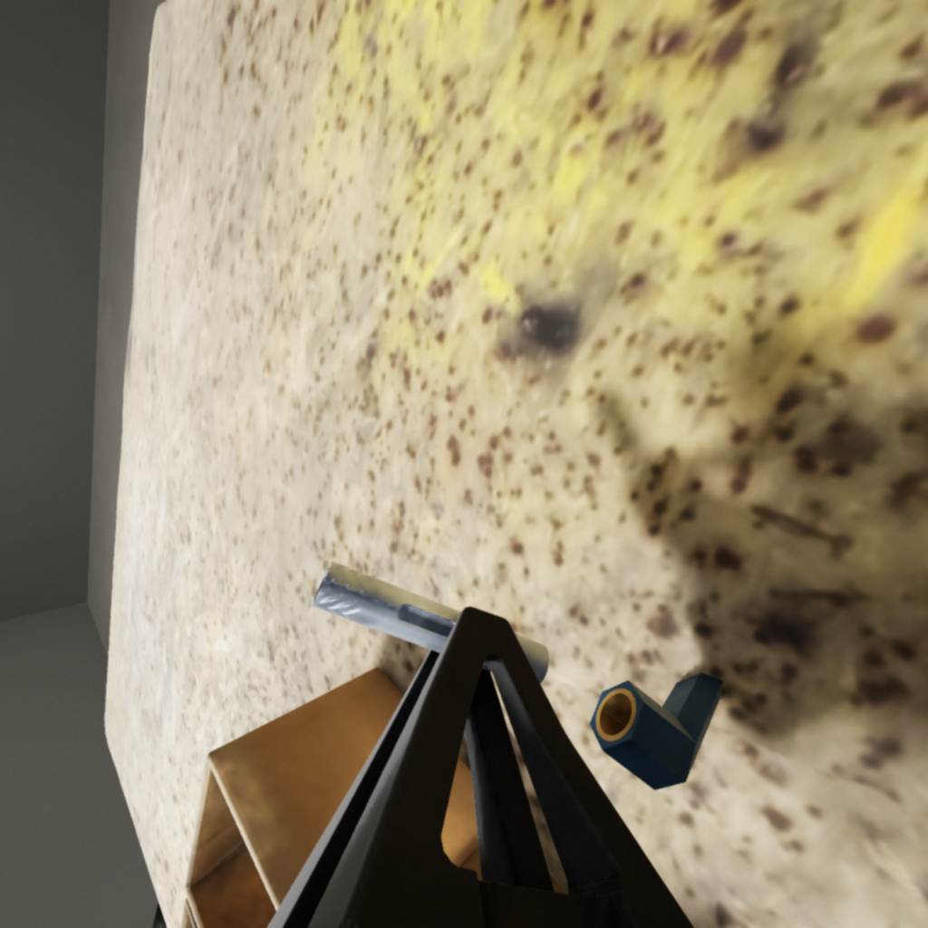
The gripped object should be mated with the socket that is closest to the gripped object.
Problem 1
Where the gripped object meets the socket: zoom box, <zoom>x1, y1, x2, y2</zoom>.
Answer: <zoom>410, 530, 700, 820</zoom>
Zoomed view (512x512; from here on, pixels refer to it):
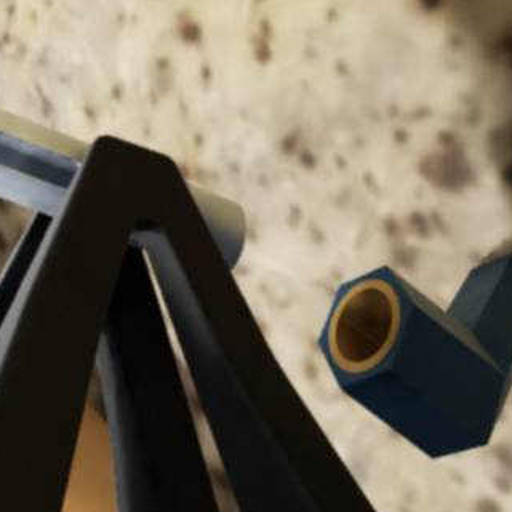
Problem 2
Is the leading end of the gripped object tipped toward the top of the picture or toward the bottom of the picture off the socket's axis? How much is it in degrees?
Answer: 14 degrees up
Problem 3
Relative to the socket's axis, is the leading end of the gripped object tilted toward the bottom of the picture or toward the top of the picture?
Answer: up
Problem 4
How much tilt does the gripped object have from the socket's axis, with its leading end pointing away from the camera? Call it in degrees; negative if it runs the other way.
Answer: 3
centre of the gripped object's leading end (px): [225, 238]
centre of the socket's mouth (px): [363, 324]
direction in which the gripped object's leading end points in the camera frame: [0.88, 0.42, 0.22]
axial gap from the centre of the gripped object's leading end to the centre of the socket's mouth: 30 mm
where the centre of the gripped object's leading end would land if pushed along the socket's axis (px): [353, 336]
